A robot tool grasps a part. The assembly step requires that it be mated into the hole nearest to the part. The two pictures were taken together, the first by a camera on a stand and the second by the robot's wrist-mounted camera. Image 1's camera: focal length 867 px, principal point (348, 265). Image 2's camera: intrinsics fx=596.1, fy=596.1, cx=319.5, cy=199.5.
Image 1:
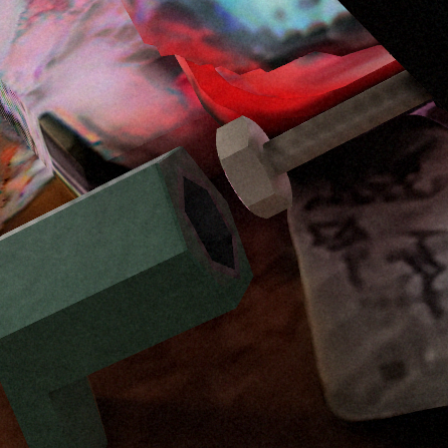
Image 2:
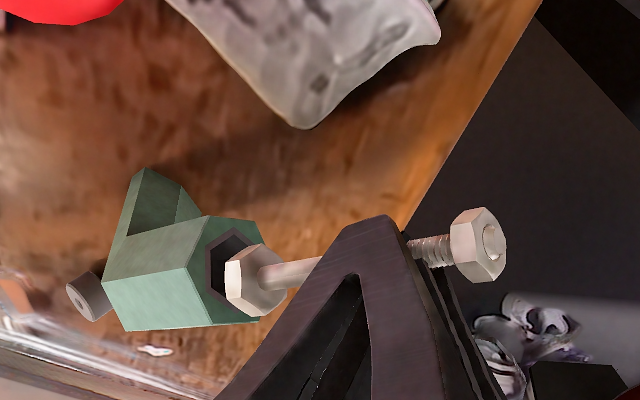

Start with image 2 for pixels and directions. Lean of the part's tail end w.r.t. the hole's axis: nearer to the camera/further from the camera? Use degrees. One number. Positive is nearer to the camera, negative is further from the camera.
1.4
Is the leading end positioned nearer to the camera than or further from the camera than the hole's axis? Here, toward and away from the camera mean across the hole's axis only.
Nearer
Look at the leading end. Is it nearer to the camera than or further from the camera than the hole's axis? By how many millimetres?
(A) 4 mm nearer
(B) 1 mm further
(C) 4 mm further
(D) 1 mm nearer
A
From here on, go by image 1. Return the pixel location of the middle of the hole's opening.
(209, 223)
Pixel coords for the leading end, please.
(238, 176)
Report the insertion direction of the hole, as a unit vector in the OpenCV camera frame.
[-0.89, 0.40, 0.19]
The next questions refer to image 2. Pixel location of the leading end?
(248, 281)
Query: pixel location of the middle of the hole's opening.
(235, 269)
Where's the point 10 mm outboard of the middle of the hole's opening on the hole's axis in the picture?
(261, 265)
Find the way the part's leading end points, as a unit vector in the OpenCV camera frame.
[-0.74, 0.19, 0.65]
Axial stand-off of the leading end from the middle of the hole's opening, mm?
9 mm
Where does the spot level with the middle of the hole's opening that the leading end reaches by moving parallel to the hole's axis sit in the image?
(224, 284)
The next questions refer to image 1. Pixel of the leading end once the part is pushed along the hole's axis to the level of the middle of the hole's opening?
(192, 198)
